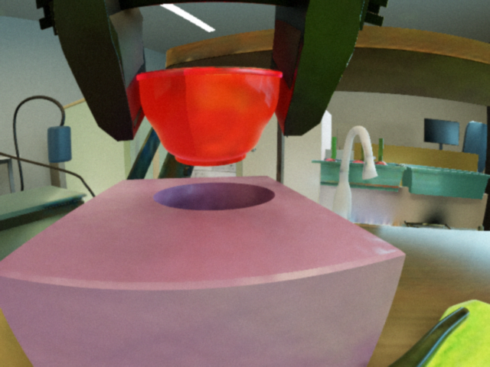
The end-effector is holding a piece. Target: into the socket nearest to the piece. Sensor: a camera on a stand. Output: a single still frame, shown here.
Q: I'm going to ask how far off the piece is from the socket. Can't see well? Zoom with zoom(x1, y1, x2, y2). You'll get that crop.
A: zoom(110, 20, 340, 250)
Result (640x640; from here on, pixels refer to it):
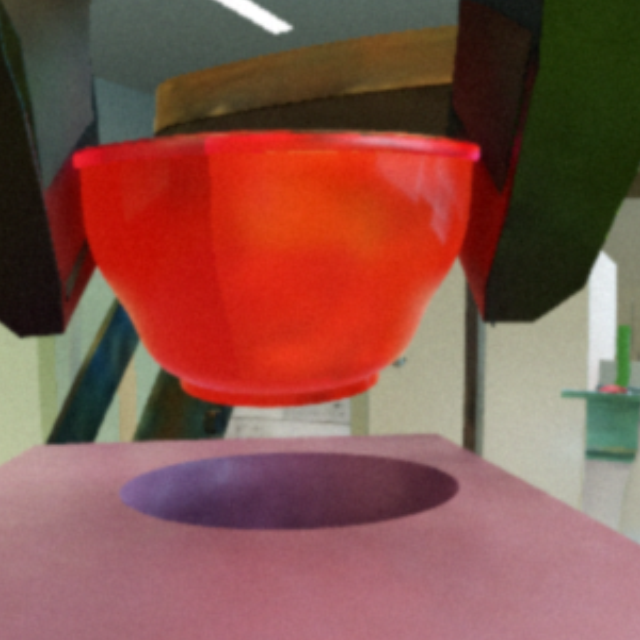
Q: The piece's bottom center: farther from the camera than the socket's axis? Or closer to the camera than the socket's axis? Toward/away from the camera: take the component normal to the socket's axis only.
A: Closer
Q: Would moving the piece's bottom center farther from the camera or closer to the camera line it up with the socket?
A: Farther
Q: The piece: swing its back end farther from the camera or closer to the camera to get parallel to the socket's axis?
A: Farther
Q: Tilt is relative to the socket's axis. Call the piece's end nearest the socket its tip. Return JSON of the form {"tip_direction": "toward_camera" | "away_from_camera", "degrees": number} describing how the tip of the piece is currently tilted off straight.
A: {"tip_direction": "away_from_camera", "degrees": 12.8}
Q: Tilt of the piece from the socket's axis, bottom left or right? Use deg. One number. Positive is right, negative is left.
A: +1.0
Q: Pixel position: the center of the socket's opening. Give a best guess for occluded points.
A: [289, 482]
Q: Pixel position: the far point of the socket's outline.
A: [287, 452]
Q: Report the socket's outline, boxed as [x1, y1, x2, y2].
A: [120, 452, 458, 530]
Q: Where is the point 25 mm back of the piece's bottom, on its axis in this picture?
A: [276, 172]
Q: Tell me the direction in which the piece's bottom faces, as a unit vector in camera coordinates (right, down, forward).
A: [-0.02, 0.92, 0.39]
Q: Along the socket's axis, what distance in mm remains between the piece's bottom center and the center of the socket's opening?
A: 14.5 mm
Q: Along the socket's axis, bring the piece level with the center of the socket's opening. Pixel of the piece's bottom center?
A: [281, 487]
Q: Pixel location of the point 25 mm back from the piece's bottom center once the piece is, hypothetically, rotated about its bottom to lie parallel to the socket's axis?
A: [280, 177]
